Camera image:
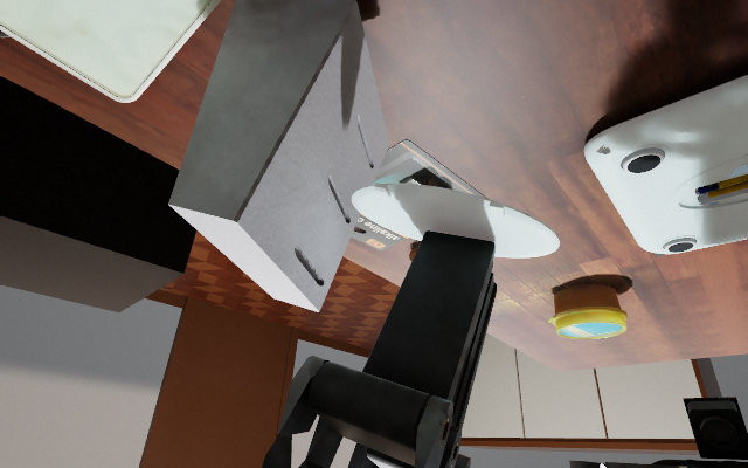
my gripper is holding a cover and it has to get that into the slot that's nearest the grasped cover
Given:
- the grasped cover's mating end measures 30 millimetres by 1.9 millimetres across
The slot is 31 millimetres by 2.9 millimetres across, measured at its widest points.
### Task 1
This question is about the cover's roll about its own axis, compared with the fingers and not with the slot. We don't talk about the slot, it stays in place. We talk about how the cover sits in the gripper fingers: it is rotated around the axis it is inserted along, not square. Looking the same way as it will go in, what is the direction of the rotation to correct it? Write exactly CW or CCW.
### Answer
CW
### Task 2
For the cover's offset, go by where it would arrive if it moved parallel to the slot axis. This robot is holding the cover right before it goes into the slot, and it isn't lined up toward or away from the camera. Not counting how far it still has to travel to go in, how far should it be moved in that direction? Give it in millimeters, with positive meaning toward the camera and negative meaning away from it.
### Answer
-2.1 mm
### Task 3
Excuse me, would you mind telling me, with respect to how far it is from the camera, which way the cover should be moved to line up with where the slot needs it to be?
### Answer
Farther from the camera
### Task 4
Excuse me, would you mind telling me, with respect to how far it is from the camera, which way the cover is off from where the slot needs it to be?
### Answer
Too near the camera
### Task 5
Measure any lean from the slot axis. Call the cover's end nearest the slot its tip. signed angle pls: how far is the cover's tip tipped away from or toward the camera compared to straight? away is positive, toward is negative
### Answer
+6.1°
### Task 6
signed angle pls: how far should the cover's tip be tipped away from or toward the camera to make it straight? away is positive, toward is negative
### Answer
-6.1°
